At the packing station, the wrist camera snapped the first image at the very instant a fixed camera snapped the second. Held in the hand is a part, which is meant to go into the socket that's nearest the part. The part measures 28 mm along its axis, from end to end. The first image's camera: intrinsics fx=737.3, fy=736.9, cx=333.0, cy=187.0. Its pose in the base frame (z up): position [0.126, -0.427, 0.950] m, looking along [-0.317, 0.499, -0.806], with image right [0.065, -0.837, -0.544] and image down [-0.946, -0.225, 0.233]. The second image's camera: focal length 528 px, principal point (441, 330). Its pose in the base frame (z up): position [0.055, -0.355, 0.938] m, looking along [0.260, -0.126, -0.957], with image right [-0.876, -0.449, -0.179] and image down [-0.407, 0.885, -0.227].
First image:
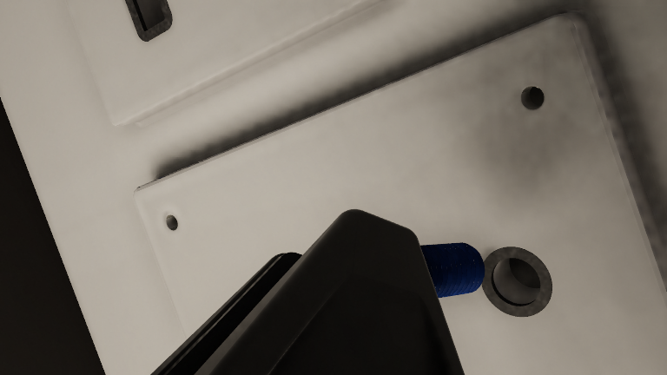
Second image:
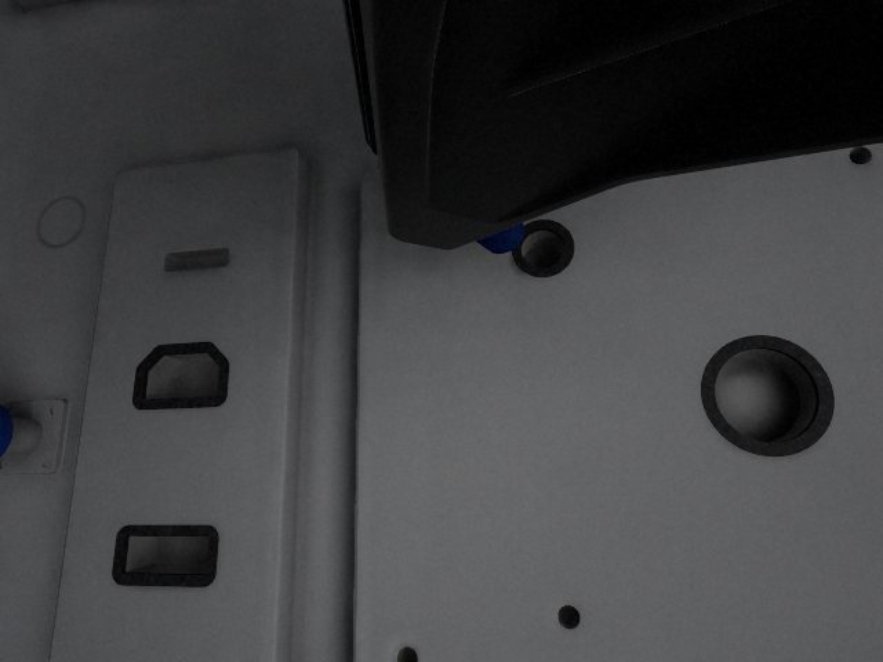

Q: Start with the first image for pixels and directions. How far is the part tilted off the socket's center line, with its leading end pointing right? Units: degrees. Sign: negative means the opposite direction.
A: 11
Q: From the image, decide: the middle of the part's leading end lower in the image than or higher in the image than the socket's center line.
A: higher
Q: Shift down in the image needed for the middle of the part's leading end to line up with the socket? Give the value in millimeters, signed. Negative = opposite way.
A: 6.0
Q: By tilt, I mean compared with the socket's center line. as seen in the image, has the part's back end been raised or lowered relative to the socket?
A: it's been raised.
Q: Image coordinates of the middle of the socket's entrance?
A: (515, 282)
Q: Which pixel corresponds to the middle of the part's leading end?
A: (462, 268)
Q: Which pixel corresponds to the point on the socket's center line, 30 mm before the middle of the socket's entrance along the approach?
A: (441, 354)
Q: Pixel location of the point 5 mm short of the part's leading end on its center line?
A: (445, 270)
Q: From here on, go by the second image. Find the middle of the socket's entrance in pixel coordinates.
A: (542, 248)
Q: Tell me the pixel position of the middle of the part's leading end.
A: (503, 233)
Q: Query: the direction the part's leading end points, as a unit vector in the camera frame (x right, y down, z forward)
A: [0.45, 0.12, 0.89]
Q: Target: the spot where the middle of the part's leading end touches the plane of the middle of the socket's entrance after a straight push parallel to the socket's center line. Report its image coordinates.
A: (507, 258)
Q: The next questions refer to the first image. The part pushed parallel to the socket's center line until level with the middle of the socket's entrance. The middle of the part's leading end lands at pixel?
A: (492, 244)
